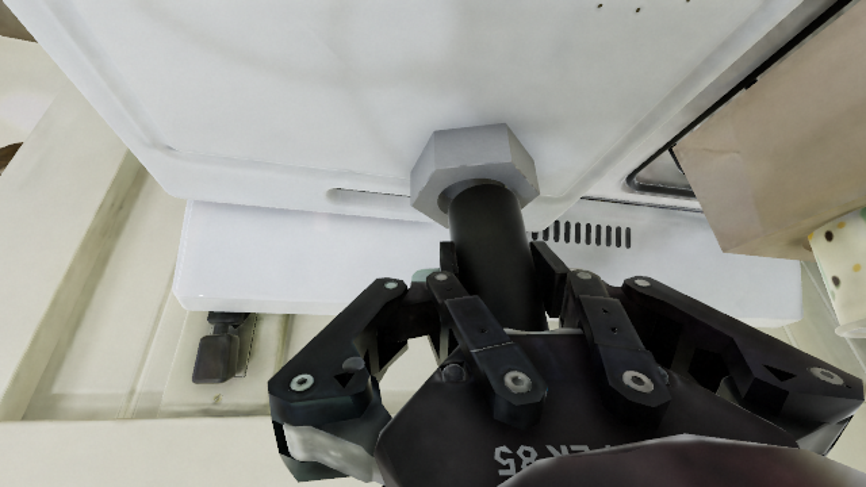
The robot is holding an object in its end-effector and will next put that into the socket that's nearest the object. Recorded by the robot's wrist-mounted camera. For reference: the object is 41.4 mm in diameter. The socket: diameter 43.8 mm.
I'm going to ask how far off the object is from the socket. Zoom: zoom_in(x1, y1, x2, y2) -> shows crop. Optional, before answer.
zoom_in(390, 140, 620, 370)
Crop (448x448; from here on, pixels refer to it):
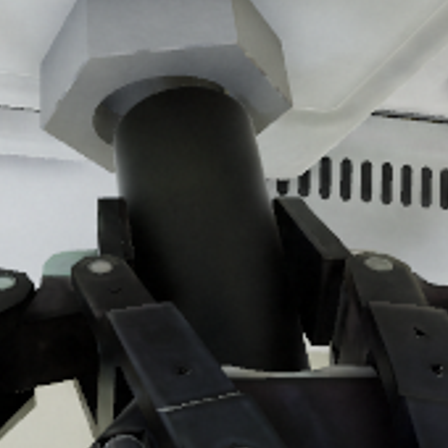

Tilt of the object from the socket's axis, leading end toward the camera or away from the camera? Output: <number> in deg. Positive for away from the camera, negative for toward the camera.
16

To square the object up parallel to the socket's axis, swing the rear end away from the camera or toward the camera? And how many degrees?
away, 16°

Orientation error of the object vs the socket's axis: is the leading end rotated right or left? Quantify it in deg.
left, 2°

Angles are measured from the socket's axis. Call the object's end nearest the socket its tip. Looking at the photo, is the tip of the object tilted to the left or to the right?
To the left.

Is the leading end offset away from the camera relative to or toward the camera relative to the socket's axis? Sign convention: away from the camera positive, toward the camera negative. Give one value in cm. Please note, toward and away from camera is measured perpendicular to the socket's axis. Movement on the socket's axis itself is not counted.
-0.01

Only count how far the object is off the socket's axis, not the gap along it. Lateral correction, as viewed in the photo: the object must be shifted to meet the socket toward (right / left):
Left

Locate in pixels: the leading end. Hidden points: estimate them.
[181, 137]

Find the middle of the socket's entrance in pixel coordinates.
[164, 119]

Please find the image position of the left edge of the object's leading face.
[113, 146]

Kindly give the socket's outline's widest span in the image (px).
145 px

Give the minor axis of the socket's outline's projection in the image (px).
78 px

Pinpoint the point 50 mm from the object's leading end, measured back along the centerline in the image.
[204, 275]

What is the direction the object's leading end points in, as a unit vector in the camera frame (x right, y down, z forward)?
[-0.01, -0.75, 0.66]

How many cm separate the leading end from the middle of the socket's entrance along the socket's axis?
0.72 cm

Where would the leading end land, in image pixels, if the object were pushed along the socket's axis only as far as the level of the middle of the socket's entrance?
[179, 117]
